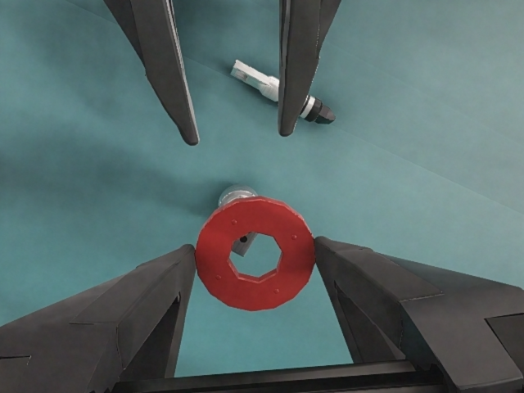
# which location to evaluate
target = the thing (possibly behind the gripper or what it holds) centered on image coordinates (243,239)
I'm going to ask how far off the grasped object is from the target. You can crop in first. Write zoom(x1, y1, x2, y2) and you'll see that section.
zoom(180, 180, 360, 360)
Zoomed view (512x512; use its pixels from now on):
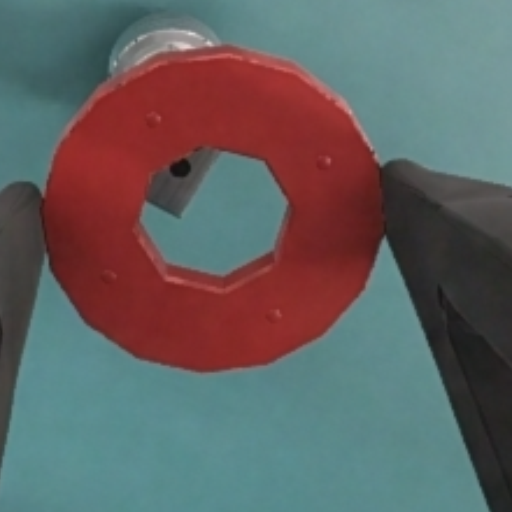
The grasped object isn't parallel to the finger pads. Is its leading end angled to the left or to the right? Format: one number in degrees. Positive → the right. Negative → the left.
-1.1
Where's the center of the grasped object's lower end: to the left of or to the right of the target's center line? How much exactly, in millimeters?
3.7 mm right
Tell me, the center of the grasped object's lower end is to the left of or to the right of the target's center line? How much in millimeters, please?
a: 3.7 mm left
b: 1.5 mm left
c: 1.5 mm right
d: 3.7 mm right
d
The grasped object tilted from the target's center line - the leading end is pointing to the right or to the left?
Right
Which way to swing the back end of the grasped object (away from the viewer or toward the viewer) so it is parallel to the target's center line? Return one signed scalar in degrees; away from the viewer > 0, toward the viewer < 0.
-1.9
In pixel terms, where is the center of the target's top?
[180, 168]
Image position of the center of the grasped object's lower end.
[213, 205]
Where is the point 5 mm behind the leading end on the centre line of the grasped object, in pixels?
[214, 221]
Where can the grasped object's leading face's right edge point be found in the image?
[381, 181]
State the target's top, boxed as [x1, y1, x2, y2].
[132, 115, 227, 219]
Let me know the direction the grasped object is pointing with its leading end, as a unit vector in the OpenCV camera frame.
[-0.05, -0.28, 0.96]
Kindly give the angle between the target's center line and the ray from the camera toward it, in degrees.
19.7
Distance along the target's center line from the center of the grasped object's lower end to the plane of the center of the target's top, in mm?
16.0 mm
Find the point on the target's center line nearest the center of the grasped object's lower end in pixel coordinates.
[185, 209]
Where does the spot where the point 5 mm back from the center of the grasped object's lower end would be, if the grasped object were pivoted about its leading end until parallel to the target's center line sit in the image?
[216, 219]
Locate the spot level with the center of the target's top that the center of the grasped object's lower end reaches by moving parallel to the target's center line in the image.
[206, 164]
